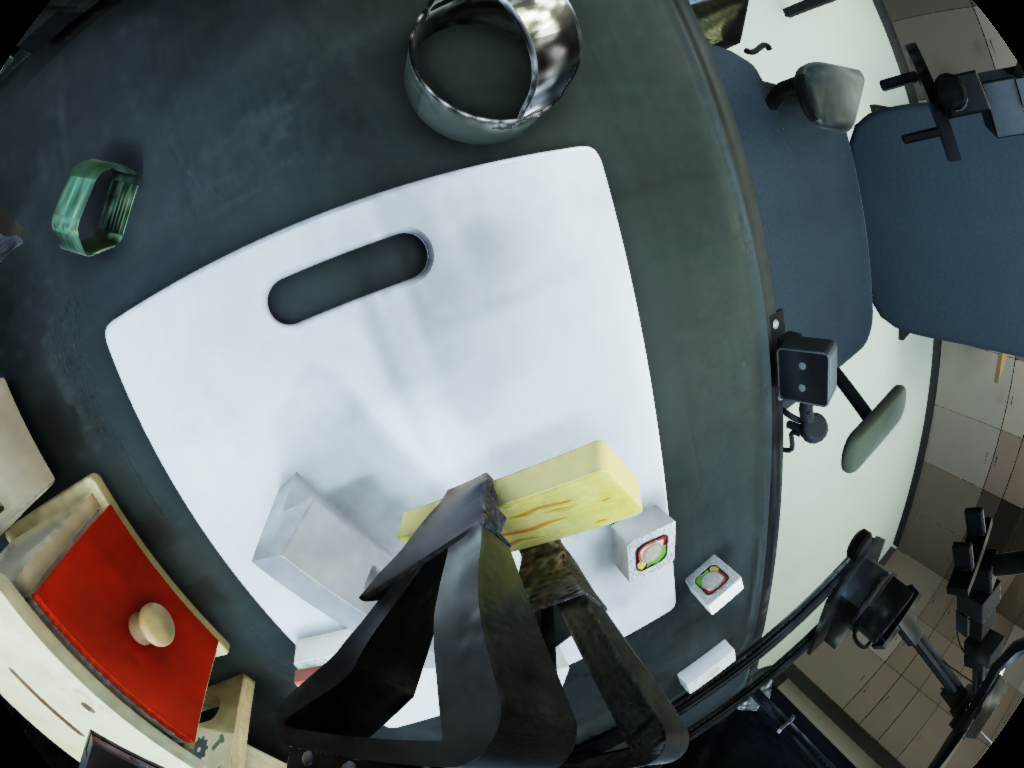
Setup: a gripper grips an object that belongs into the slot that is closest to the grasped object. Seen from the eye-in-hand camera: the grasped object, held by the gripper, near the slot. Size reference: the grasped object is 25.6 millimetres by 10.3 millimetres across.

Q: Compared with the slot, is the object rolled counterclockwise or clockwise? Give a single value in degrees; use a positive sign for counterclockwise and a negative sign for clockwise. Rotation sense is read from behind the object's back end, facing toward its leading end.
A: 10
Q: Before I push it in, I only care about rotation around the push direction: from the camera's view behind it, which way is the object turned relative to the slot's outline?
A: Counterclockwise
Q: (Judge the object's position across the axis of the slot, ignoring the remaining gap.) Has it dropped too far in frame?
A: No
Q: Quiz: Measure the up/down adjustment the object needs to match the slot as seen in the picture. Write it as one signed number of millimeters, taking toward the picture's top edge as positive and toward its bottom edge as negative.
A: -17.6 mm
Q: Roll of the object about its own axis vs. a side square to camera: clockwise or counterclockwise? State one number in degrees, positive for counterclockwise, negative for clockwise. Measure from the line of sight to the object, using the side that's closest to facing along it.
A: -36
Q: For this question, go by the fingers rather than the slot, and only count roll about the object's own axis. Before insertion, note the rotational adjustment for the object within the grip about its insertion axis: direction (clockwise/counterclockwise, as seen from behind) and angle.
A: Clockwise, 6°
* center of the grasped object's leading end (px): (424, 540)
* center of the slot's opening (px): (392, 593)
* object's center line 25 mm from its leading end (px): (477, 526)
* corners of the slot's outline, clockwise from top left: (372, 564), (419, 597), (411, 619), (362, 588)
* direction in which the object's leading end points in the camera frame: [-0.81, 0.41, 0.43]
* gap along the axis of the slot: 28.2 mm
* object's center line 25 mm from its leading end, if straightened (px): (477, 526)
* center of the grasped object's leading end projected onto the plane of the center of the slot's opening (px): (377, 552)
